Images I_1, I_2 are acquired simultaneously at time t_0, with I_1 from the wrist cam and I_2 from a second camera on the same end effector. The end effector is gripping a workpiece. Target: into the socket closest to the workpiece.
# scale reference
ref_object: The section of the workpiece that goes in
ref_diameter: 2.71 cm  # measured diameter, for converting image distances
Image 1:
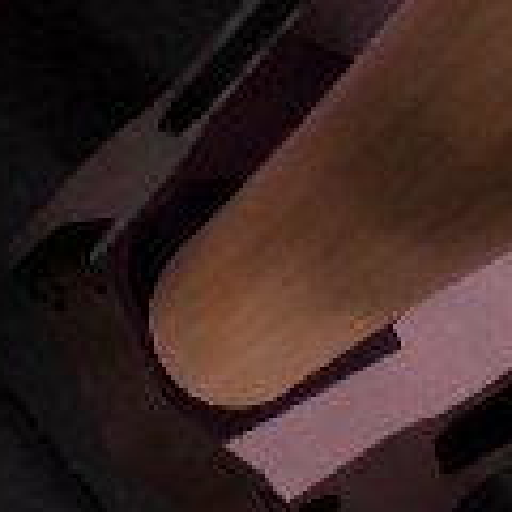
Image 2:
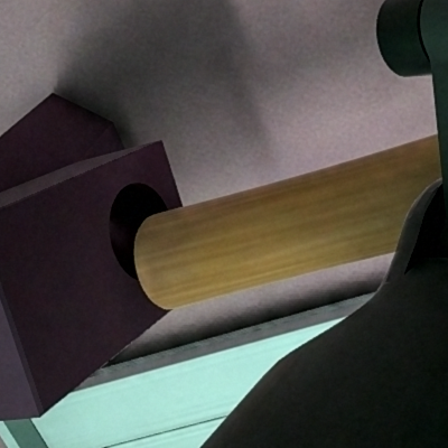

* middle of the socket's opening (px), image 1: (216, 264)
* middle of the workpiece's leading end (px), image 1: (231, 320)
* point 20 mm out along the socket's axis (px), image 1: (241, 239)
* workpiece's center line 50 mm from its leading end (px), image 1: (344, 228)
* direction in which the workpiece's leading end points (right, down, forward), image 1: [-0.36, 0.45, 0.82]
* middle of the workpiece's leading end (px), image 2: (159, 262)
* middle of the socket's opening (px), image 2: (143, 231)
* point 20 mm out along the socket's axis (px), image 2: (199, 219)
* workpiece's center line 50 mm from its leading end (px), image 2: (319, 219)
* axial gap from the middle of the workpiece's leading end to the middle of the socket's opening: 0.004 m
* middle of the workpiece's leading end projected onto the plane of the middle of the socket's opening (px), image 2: (147, 264)
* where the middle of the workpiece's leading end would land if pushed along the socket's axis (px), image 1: (226, 324)
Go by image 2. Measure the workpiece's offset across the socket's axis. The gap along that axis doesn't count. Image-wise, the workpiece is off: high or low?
Low
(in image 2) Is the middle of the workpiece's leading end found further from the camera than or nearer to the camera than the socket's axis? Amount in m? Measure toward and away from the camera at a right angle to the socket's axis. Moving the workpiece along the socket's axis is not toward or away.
0.000 m
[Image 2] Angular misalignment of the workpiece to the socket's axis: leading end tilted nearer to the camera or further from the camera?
nearer
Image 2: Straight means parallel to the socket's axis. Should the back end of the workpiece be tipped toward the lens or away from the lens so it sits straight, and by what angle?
Toward the lens, 6°
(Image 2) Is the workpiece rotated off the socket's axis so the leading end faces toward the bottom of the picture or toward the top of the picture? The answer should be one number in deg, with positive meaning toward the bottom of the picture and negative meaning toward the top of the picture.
+4
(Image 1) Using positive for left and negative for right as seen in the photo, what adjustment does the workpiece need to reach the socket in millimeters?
+2 mm
